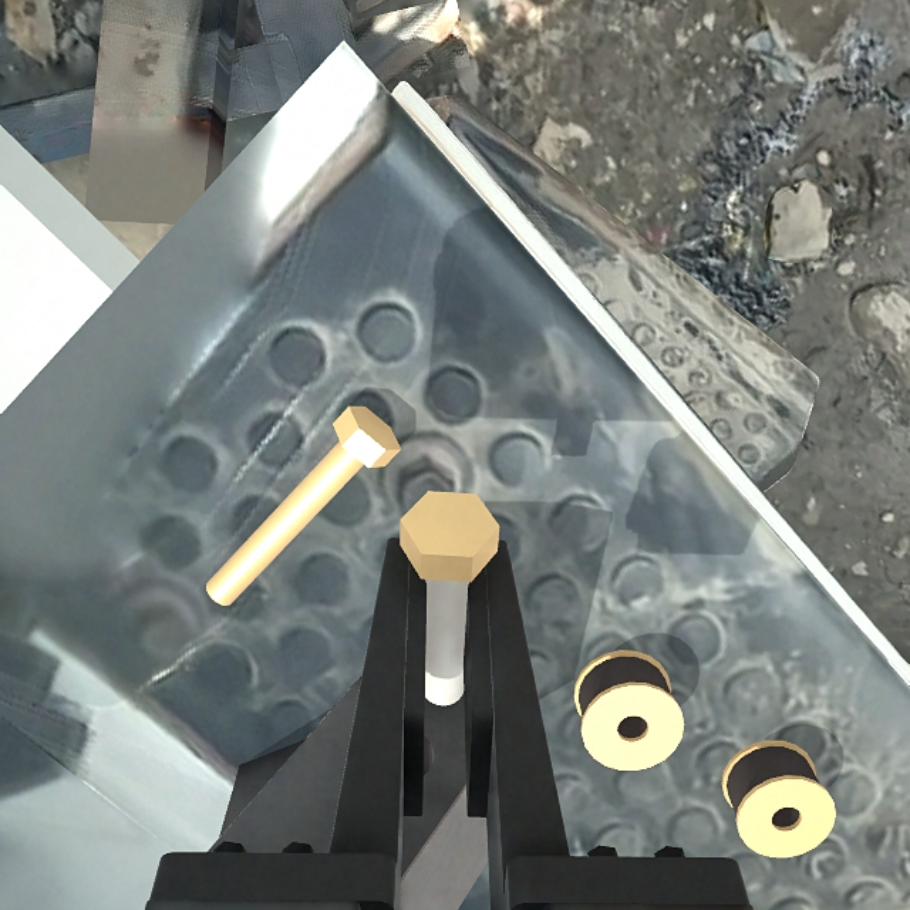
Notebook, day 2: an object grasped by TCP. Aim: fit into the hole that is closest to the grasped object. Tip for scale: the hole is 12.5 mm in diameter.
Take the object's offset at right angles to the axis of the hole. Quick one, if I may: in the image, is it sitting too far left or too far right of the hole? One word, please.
right
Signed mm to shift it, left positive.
7.6 mm
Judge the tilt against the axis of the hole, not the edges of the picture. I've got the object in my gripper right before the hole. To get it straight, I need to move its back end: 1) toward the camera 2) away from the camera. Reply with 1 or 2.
2
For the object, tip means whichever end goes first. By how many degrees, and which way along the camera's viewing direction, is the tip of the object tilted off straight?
5° away from the camera
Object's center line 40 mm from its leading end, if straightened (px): [449, 534]
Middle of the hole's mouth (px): [401, 755]
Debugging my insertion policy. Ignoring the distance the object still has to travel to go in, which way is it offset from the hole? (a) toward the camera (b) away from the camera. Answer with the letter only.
b
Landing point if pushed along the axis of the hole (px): [441, 732]
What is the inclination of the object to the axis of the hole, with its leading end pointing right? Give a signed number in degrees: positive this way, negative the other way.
0
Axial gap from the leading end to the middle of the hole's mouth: 13.6 mm
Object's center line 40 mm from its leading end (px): [448, 548]
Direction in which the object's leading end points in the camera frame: [-0.03, 0.73, 0.68]
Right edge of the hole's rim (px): [434, 755]
